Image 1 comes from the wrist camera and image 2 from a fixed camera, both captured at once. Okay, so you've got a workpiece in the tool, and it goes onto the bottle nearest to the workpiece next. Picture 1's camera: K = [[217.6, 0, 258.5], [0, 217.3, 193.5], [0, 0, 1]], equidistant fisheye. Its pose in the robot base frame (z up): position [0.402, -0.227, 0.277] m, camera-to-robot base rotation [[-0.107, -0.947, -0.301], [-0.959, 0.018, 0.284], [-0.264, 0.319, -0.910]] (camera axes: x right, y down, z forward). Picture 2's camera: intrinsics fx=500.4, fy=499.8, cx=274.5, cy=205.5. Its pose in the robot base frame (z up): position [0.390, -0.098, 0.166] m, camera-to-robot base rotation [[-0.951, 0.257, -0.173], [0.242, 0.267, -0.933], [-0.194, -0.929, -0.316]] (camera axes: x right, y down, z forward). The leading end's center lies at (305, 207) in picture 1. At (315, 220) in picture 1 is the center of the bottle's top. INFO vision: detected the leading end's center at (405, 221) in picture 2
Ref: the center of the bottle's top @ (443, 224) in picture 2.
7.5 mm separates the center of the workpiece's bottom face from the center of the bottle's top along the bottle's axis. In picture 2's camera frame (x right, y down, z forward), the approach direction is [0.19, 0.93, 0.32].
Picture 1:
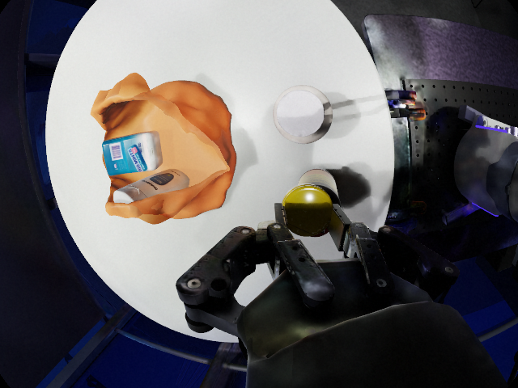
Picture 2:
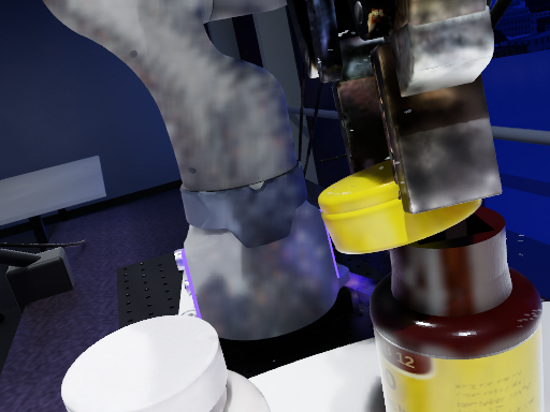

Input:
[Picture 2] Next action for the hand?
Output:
Swing the workpiece's rear end 13 degrees right and 7 degrees closer to the camera, pivoting on its leading end. Move the workpiece 10 mm right and 14 mm farther from the camera. Then push it straight on.
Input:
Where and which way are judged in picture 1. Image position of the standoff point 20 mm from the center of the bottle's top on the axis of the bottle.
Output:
(314, 231)
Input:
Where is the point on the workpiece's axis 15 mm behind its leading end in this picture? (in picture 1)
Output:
(308, 212)
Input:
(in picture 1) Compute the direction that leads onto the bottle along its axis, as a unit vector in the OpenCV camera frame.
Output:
[0.26, -0.32, 0.91]
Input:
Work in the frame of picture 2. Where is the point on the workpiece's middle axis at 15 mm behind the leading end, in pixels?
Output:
(386, 170)
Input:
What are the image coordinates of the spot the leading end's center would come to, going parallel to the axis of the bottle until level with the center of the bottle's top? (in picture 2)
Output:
(408, 247)
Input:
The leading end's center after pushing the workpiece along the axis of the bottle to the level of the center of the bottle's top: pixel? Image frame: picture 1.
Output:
(306, 204)
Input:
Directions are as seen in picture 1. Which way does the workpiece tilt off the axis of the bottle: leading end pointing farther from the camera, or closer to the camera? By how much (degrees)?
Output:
Farther, 10 degrees
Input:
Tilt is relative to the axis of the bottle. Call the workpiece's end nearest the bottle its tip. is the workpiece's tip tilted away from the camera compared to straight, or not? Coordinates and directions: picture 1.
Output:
yes
